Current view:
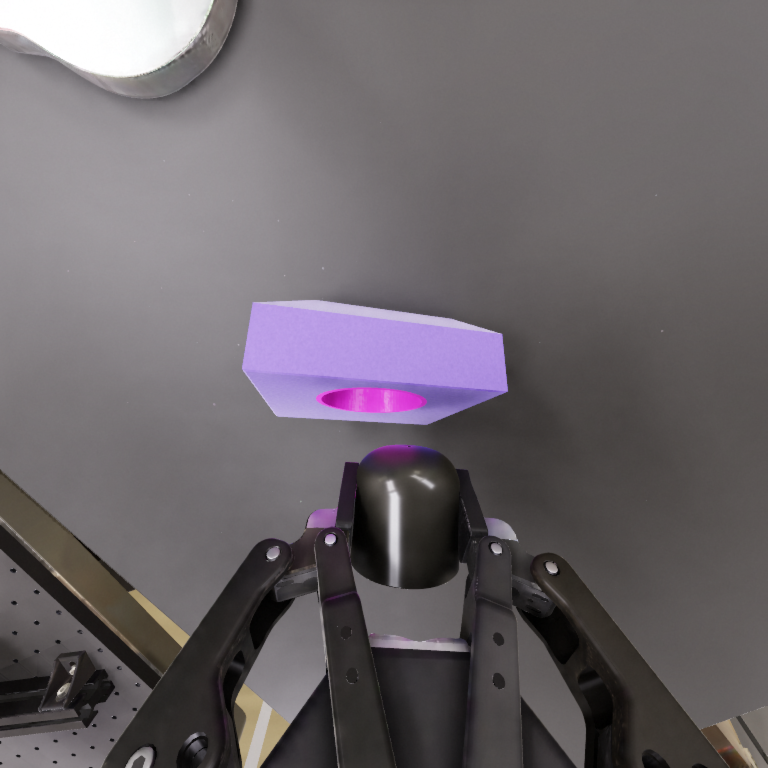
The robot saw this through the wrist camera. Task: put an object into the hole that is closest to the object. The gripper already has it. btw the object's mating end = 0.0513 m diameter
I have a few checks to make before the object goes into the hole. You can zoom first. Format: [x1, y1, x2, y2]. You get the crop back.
[290, 310, 620, 640]
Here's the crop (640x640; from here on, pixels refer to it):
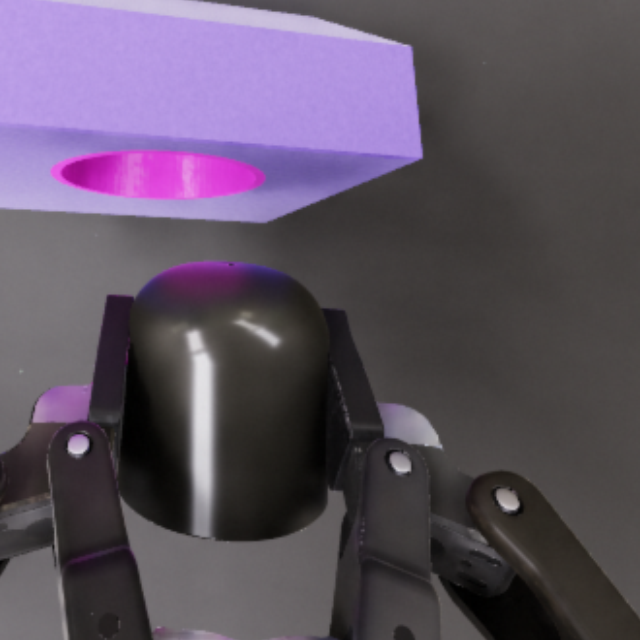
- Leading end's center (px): (228, 263)
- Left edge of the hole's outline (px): (62, 177)
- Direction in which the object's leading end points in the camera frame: [0.05, -0.99, 0.09]
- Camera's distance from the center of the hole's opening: 15.7 cm
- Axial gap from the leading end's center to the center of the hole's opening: 22 mm
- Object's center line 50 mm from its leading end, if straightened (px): (229, 482)
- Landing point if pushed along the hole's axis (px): (228, 178)
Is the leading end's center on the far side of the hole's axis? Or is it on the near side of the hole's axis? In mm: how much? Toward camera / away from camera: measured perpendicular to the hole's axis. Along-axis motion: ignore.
Unclear from this view: probably between 4 mm to the near side and 7 mm to the far side. I'd look again from closer, or from another side.
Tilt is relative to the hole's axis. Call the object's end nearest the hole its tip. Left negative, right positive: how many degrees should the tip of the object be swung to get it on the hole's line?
-2°
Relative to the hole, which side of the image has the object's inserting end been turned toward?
Right
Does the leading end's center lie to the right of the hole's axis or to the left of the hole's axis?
Right
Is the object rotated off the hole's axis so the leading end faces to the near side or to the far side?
Near side
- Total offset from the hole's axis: 19 mm
